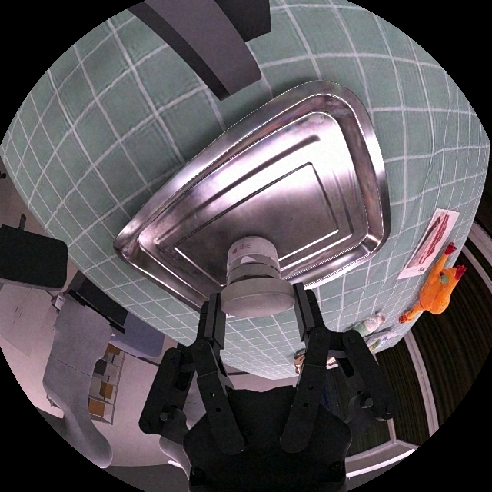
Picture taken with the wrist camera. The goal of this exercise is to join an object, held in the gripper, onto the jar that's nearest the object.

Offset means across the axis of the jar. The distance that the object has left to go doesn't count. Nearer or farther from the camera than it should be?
nearer
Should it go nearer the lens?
No
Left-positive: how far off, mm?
-1.8 mm
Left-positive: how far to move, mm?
1.8 mm
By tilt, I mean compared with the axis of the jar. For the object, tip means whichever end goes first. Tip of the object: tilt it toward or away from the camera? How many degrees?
Away, 13°
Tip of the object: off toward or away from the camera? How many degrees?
Toward, 13°
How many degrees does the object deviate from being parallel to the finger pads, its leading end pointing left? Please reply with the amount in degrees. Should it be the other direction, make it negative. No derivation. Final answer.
0
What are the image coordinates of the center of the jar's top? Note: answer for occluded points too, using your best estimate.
x=254, y=291
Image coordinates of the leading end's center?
x=257, y=293
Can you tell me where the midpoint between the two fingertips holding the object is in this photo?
x=257, y=299
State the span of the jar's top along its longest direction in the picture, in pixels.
55
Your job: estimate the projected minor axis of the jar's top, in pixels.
31
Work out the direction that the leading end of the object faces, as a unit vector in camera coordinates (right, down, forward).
[-0.06, -0.80, 0.59]
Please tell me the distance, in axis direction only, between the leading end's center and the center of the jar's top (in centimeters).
1.10
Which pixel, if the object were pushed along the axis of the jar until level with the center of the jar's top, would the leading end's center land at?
x=256, y=281
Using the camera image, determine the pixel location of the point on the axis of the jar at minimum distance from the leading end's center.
x=255, y=302
